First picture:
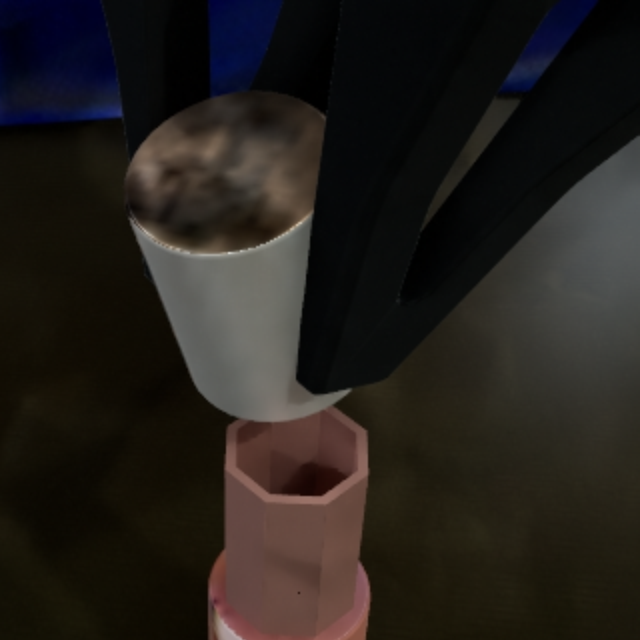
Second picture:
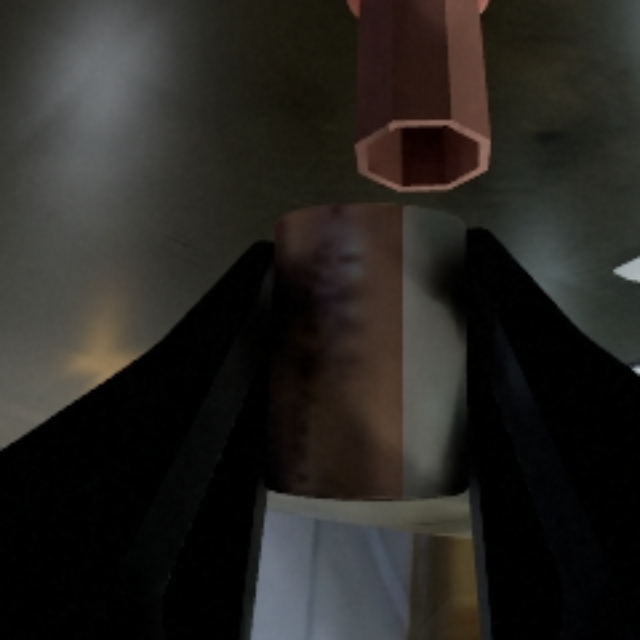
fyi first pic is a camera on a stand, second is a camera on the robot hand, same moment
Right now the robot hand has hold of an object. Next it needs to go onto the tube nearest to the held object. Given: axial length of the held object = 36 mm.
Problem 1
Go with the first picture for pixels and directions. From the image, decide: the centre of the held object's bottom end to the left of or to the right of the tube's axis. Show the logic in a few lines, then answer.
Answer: Leading end at (280, 345), tube at (296, 449)
Gap along the axis ≈ 12.8 mm
Pushed straight on, it lands at (278, 408)
Its miss has a component of 20.2 px left
Scale that way ≈ 7.19 px/mm
Offset = 20.2 / 7.19 = 2.8 mm
=> Left
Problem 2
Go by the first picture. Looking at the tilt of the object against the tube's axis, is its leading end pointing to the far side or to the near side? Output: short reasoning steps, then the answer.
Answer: If it were straight, the object would be seen about 46° from end-on
It's seen about 37° from end-on
Its tail end leans 46 - 37 = 9° to the near side, so its leading end points to the far side
=> Far side
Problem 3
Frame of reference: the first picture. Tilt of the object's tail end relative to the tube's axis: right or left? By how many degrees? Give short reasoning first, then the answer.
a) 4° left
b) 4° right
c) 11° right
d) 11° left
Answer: Leading end at (280, 345)
30 mm back along its center line: (238, 200)
If it were straight, that would be at (287, 168)
The difference has a component of 47.2 px left
At about 8.41 px/mm, that's 47.2 / 8.41 = 5.6 mm
Its tail end leans asin(5.6 / 30) = 11° that way, so its leading end points right
=> d
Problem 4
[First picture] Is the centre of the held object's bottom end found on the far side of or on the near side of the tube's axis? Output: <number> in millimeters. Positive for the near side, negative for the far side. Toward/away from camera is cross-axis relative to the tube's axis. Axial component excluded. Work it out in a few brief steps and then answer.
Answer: The first picture: leading end at (280, 345), tube at (296, 449)
The second picture: leading end at (370, 225), tube at (423, 157)
Let g be the gap along the axis, d the offset away from the first picture's camera, and s the offset to the right in the first picture
s ≈ -2.8 mm
In the first picture it looks 14.2 mm out along the axis: 0.66 g + 0.75 d + 0.01 s = 14.2
In the second picture it looks 8.9 mm out along the axis: 0.85 g - 0.38 d - 0.36 s = 8.9
Solving: g = 12.7 mm, d = 7.8 mm
=> -7.8
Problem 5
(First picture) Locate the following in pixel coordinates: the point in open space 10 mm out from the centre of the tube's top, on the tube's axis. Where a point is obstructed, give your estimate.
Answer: (299, 401)
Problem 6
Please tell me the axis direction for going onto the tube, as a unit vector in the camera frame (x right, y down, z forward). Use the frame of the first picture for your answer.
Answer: [0.12, 0.68, 0.72]
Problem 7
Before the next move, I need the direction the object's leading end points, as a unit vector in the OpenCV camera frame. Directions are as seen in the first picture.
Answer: [0.33, 0.55, 0.77]
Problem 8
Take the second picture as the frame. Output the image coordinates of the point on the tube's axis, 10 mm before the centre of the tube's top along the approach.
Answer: (425, 218)
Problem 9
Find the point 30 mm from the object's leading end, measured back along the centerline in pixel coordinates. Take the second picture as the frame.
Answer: (367, 448)
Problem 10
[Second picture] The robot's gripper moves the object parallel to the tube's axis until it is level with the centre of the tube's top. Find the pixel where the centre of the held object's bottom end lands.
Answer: (371, 145)
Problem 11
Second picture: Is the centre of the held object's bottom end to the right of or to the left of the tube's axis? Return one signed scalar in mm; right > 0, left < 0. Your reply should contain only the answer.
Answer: -7.5
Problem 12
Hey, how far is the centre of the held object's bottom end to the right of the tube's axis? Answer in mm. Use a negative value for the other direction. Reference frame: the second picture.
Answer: -7.5
